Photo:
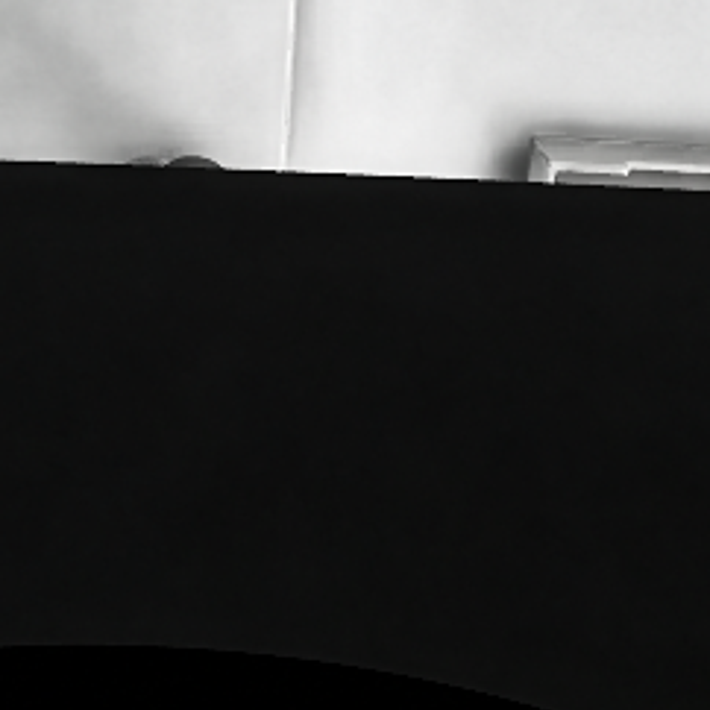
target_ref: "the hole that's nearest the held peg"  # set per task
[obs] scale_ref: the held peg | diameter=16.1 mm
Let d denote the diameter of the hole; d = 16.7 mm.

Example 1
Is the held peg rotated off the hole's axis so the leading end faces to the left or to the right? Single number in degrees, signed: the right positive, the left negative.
0
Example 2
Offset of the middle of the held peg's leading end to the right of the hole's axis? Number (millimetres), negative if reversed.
7.5
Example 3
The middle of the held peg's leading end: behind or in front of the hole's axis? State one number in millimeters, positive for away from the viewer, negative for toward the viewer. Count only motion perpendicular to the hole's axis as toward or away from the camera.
-3.6
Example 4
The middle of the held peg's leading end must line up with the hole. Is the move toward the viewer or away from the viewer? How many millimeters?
Away, 3.6 mm
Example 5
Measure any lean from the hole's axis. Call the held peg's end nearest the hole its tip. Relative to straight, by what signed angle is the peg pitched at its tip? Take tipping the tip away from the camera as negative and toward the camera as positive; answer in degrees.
-8°
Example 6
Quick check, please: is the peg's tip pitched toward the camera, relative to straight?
No
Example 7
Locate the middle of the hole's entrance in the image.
[150, 198]
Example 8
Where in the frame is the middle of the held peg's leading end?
[192, 198]
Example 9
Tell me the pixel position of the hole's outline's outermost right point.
[196, 204]
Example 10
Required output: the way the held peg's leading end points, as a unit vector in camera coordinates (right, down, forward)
[0.08, -0.28, 0.96]
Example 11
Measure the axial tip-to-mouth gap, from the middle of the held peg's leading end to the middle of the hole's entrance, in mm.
5.7 mm
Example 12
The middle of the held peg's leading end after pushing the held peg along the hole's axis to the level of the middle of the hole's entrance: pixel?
[193, 186]
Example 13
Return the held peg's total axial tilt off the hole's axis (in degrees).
8°
